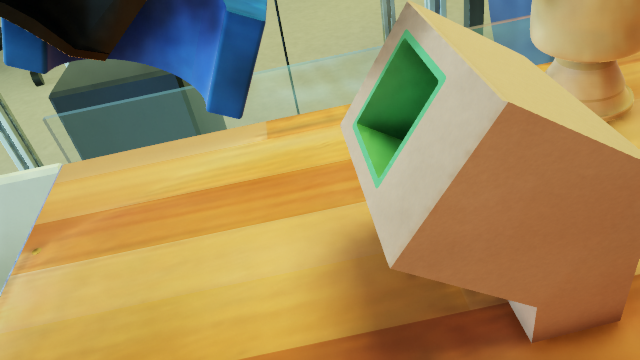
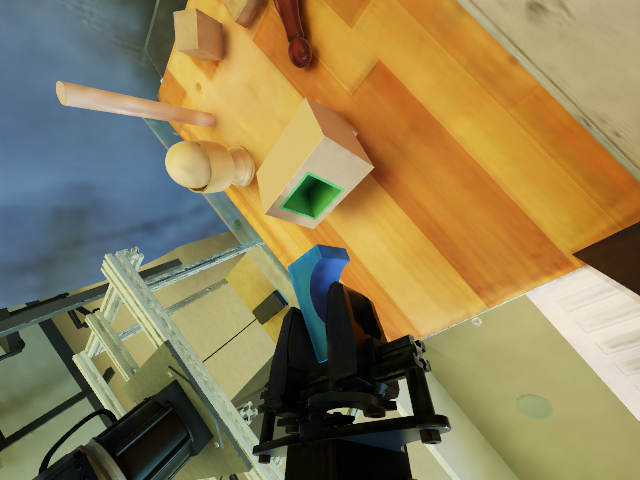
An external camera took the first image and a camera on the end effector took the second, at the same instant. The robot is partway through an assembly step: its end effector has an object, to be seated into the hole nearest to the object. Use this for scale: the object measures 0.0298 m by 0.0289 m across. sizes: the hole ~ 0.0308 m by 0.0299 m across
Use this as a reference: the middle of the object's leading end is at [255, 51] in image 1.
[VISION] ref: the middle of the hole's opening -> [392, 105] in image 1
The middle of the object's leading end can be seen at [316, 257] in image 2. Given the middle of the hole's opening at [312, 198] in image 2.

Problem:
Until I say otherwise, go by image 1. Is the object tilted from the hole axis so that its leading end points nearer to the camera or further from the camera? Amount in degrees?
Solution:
6 deg nearer
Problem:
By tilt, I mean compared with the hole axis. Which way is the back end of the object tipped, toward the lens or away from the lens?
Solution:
Away from the lens
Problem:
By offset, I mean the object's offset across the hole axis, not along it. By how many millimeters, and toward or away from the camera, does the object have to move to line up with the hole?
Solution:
18 mm toward the camera.
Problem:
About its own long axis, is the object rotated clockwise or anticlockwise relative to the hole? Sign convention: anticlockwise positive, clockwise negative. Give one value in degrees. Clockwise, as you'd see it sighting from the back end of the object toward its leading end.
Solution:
-4
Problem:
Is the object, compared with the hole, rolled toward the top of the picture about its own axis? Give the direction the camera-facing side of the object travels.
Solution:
no
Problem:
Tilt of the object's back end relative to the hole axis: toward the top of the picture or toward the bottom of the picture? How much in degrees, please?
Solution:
7 deg down
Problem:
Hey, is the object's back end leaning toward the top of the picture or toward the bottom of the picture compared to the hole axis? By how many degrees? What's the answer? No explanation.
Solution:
7 deg down
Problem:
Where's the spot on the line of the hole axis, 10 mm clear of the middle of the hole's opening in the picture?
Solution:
[360, 93]
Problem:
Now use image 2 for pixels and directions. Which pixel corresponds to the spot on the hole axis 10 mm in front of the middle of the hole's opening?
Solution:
[315, 208]
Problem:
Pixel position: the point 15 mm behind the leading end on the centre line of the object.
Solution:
[324, 277]
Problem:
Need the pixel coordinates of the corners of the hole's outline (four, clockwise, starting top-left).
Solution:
[308, 174], [341, 190], [315, 218], [282, 206]
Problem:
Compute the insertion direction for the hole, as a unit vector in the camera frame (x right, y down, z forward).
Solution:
[-0.26, -0.79, 0.56]
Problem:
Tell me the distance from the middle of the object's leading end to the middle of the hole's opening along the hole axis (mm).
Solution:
37
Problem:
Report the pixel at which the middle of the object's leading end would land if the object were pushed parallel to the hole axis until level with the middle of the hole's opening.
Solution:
[304, 216]
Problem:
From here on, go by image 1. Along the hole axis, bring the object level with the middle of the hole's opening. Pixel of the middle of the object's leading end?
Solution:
[369, 95]
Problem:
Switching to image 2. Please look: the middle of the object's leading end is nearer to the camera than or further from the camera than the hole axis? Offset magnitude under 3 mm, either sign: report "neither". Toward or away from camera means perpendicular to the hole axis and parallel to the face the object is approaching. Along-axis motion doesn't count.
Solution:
further
